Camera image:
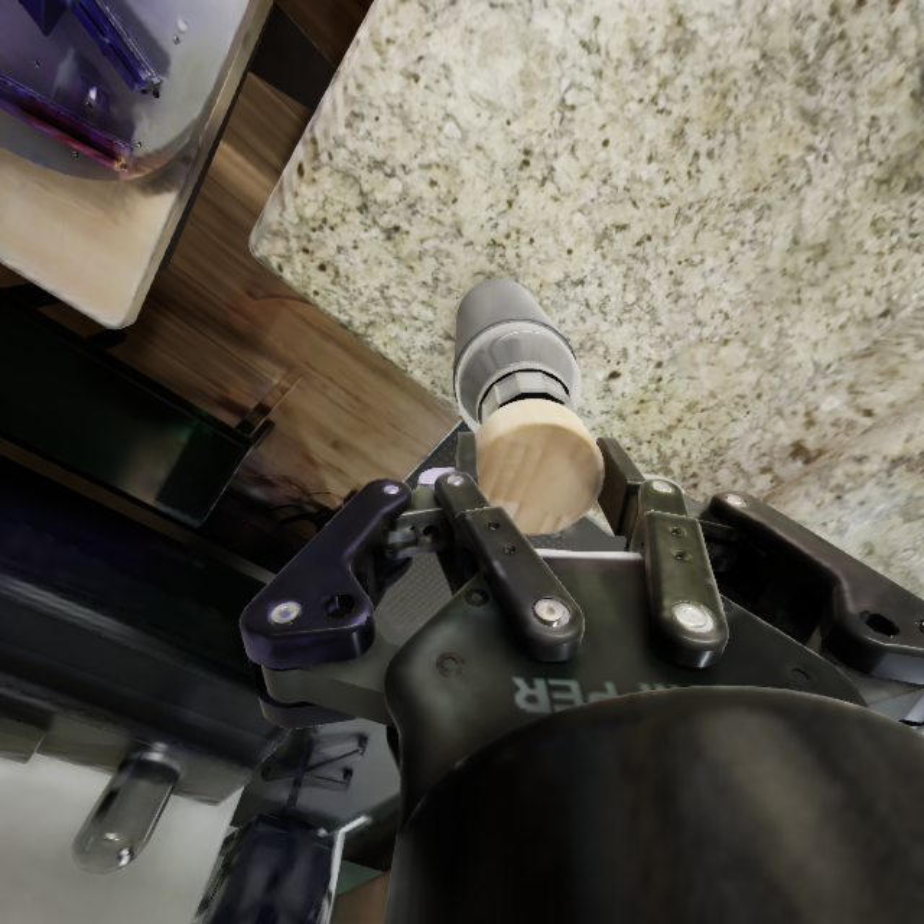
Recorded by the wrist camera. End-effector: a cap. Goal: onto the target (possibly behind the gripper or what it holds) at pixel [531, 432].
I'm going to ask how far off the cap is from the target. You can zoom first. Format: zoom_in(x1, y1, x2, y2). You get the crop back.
zoom_in(440, 340, 620, 520)
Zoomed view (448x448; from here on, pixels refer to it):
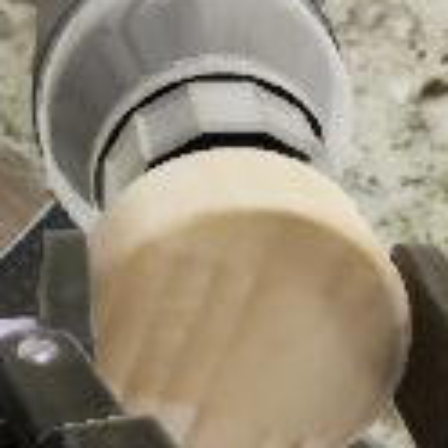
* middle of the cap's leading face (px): (223, 287)
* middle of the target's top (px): (227, 232)
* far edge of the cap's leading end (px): (259, 406)
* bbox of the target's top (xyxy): [107, 120, 349, 333]
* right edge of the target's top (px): (348, 196)
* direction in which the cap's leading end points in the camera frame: [0.01, -0.45, 0.89]
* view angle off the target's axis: 28°
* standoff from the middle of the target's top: 15.1 mm
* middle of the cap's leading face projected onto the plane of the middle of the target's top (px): (212, 246)
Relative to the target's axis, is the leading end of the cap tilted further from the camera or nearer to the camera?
further
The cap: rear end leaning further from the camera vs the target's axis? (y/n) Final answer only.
no
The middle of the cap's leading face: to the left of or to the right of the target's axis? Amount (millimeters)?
3.2 mm left
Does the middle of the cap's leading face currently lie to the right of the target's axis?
no
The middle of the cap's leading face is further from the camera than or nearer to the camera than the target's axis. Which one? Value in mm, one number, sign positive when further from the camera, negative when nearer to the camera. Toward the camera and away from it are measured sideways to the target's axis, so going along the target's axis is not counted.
1.9
